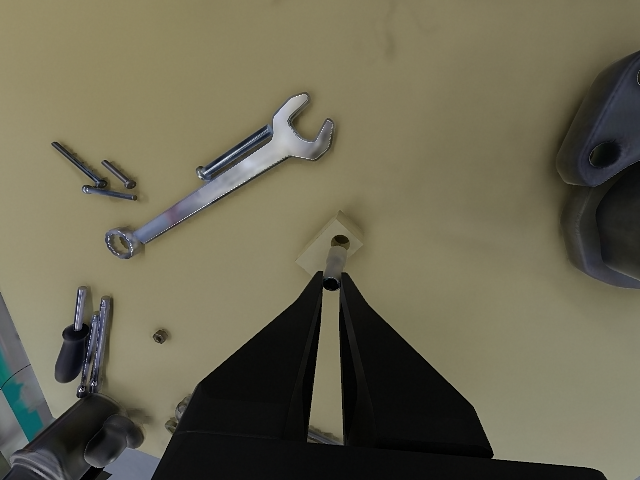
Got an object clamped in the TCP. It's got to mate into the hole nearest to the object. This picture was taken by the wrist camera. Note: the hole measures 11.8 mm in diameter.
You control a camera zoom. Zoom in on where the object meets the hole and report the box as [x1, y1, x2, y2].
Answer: [300, 210, 400, 310]
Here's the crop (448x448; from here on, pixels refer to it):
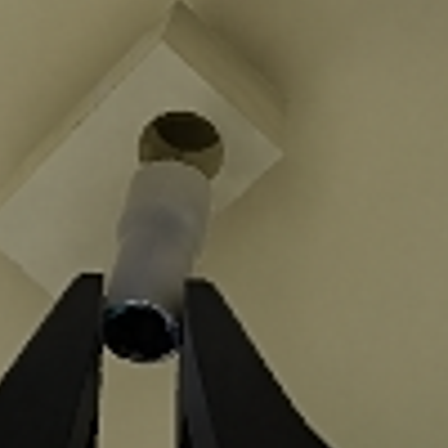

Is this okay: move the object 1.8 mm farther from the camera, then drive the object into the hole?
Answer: No. That move goes the wrong way. Tilt the object's tail end 14° closer to the camera, pivoting on its leading end. Move the object 1.8 mm closer to the camera. Then slide it straight in.

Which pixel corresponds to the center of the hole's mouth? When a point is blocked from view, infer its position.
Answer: [180, 151]

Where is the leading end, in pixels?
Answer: [170, 194]

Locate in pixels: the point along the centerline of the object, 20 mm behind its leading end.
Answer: [146, 303]

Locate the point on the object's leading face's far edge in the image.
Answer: [161, 226]

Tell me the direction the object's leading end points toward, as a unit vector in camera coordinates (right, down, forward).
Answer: [0.20, -0.57, 0.80]

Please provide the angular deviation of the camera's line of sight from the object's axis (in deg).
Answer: 39°

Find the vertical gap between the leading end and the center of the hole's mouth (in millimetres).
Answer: 10.4 mm

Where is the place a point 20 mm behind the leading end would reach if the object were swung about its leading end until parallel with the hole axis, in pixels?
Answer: [150, 267]
